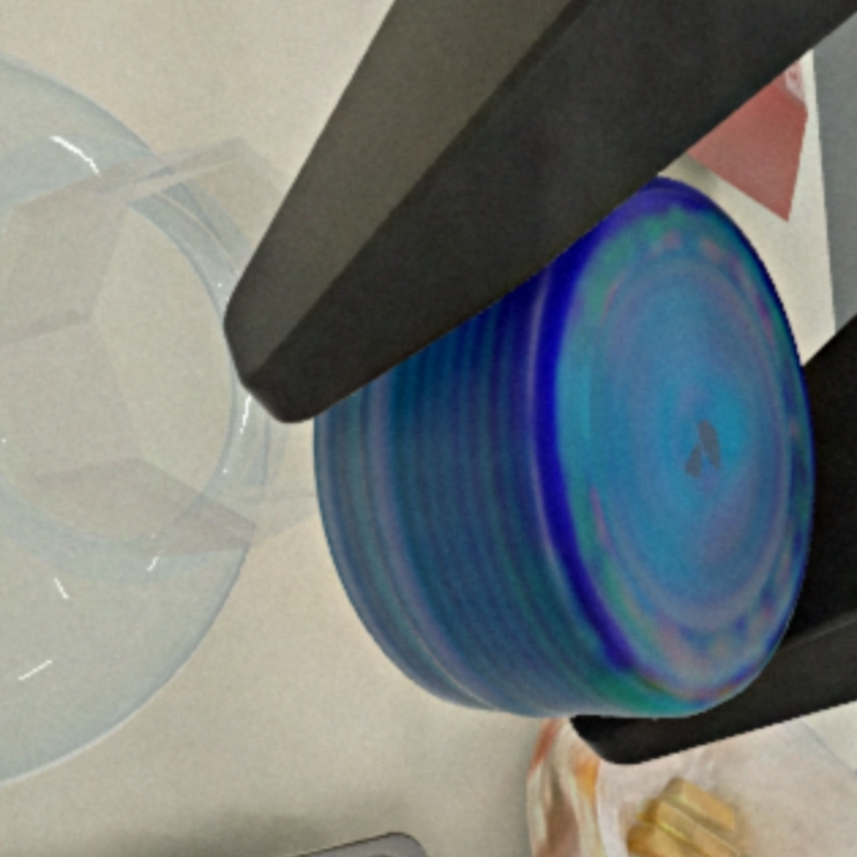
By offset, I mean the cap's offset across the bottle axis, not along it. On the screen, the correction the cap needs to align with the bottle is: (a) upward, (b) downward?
(a) upward
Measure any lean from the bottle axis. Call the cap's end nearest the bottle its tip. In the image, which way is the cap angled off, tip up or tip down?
Tip up
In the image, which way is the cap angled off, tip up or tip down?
Tip up
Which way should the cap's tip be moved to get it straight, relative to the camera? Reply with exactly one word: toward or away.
toward
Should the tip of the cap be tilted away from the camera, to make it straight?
No
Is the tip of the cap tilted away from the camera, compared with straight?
Yes
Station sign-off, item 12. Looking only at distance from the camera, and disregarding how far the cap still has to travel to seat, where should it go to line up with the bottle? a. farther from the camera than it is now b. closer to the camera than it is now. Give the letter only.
b
